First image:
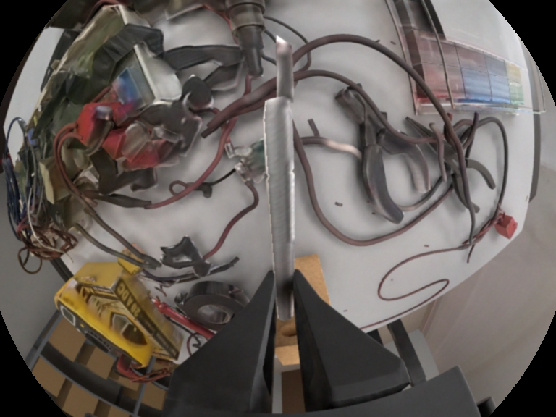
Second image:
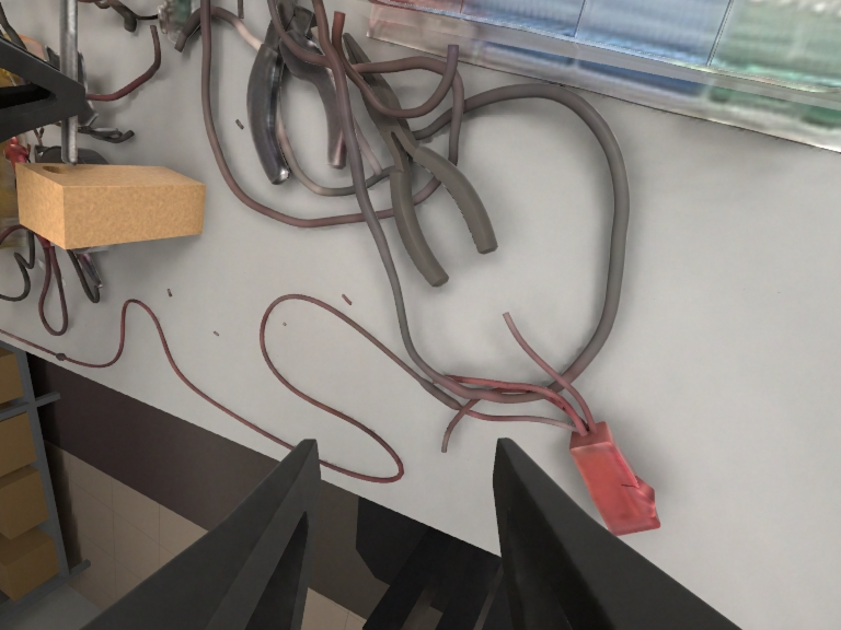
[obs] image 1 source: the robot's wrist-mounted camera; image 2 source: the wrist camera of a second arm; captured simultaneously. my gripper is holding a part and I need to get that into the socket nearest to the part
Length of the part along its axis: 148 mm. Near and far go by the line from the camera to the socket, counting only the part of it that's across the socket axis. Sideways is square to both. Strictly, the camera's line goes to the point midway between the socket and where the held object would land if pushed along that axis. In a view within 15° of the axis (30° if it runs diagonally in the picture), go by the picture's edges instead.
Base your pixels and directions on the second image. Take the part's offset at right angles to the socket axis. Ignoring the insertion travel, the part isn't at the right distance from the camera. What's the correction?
Bring it closer to the camera.
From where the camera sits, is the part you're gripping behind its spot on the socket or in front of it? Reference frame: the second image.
Behind
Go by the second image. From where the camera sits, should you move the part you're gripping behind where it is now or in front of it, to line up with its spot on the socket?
In front
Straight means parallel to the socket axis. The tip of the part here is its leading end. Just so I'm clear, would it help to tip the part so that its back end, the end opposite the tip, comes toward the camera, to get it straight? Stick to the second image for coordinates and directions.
No
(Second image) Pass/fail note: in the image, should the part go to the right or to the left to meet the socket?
To the left
